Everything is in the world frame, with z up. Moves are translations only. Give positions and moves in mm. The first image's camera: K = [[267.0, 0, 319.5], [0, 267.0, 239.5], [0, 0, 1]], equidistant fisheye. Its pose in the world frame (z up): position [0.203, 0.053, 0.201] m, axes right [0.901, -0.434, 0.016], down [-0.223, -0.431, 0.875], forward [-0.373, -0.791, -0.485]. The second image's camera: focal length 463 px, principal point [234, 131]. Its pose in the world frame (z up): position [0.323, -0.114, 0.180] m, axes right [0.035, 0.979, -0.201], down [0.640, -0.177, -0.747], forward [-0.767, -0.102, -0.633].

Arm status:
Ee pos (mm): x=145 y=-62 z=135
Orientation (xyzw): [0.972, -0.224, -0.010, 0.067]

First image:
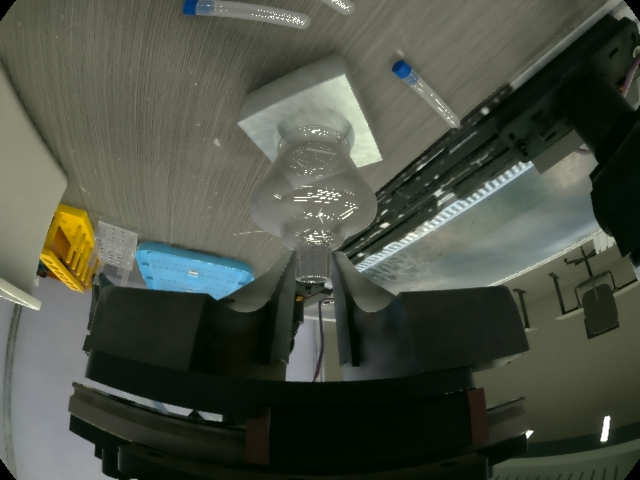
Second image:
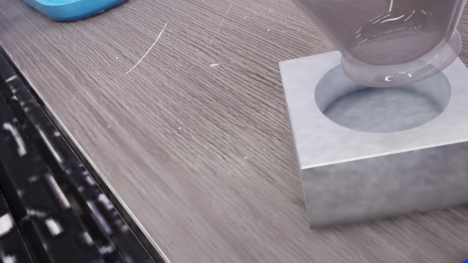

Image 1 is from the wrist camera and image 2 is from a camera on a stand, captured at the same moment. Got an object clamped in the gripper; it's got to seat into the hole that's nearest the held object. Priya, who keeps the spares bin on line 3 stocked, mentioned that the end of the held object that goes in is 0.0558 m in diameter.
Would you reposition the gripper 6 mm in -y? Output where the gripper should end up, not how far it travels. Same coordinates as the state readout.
x=145 y=-68 z=135
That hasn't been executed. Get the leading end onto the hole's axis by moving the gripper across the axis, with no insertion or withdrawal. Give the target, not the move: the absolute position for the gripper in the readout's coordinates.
x=142 y=-69 z=135
